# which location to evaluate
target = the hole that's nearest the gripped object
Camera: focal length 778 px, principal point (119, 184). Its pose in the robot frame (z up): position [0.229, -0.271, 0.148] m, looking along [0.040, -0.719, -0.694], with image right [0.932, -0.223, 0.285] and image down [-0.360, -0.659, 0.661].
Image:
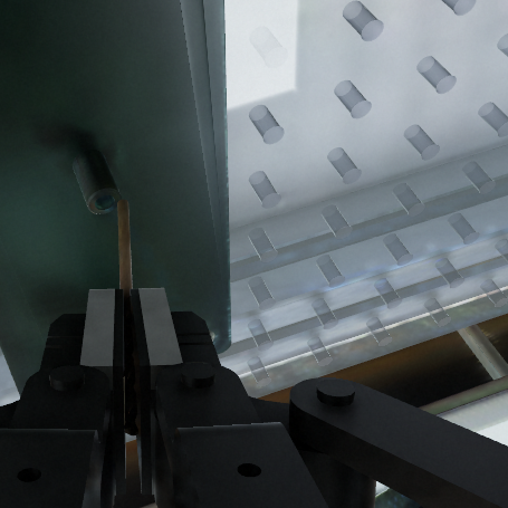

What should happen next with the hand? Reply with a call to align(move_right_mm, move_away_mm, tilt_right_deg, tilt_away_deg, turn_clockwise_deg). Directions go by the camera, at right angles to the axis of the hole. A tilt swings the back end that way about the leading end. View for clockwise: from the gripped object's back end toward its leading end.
align(-3.8, -1.6, 13, 9, 0)

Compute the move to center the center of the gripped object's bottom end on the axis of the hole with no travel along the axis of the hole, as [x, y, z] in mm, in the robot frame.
[-3.8, 1.5, 0.0]

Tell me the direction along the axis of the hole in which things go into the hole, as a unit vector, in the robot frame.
[0.00, 0.00, -1.00]

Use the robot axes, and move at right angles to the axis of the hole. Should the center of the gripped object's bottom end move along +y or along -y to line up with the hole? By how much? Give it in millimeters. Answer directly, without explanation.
+y, 1.5 mm

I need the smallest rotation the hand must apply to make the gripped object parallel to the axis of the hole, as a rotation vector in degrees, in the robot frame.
[9, 14, 0]

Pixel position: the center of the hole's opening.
(104, 202)

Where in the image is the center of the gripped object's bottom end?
(123, 202)

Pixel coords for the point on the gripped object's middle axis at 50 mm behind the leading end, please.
(129, 385)

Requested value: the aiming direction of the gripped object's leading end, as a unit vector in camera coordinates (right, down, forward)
[-0.02, -0.62, 0.78]

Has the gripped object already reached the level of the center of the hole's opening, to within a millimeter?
yes

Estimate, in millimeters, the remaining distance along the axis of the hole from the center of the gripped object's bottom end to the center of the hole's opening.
0.7 mm

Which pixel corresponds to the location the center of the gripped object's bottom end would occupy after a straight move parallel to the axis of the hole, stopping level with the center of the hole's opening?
(122, 200)
